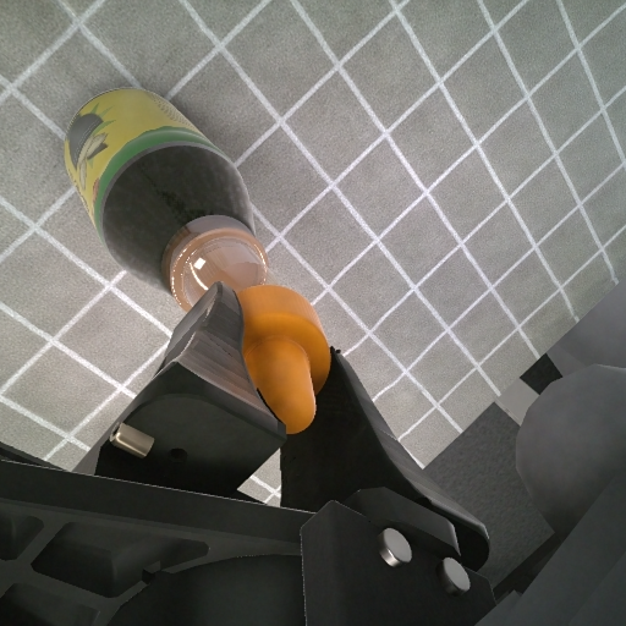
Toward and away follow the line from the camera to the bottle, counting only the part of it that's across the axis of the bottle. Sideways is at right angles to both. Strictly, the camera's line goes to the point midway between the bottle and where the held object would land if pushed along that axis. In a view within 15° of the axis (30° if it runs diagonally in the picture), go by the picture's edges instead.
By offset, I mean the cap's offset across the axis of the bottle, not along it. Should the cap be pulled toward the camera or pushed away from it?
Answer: pulled
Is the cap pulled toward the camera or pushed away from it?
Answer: pushed
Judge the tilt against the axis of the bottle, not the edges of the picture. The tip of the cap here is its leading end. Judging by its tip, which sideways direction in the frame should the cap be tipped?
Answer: Left
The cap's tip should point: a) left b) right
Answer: a
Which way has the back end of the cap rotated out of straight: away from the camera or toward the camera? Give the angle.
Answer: Toward the camera, 13.3°
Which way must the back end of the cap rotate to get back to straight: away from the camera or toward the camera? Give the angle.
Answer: Away from the camera, 13.3°
